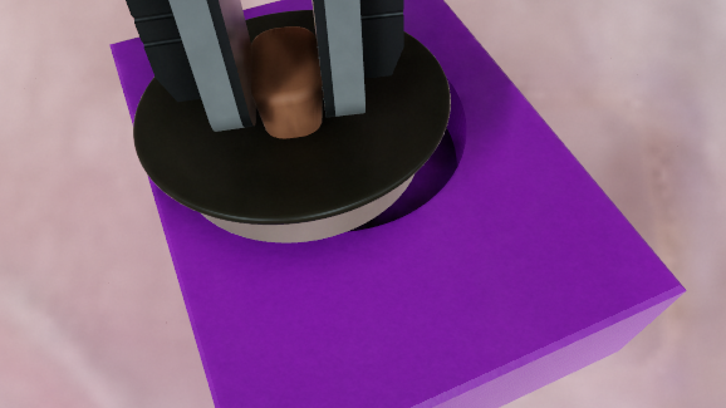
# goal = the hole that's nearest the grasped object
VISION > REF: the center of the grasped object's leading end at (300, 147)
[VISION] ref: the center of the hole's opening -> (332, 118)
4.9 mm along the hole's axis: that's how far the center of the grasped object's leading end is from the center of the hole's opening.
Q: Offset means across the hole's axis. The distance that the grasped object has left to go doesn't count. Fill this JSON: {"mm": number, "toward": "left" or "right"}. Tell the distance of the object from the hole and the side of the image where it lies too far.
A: {"mm": 7.3, "toward": "left"}
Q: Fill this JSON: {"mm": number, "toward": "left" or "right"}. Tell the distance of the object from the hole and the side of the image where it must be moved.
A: {"mm": 7.3, "toward": "right"}
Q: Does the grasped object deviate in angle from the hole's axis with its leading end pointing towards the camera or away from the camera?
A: Towards
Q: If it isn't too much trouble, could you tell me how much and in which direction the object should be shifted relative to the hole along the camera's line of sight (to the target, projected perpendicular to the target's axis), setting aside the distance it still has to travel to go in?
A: 12.1 mm away from the camera
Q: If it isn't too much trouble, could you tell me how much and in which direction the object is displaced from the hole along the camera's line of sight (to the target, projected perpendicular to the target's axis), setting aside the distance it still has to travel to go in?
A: 12.1 mm toward the camera
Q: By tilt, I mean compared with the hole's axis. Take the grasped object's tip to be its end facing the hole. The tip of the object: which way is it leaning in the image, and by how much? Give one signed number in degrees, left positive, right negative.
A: -4°
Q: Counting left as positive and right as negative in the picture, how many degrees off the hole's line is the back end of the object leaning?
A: 4°
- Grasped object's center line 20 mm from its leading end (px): (285, 68)
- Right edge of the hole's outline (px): (464, 111)
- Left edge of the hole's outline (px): (197, 125)
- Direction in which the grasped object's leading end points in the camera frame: [0.07, 0.65, 0.76]
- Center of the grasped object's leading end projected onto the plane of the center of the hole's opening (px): (301, 161)
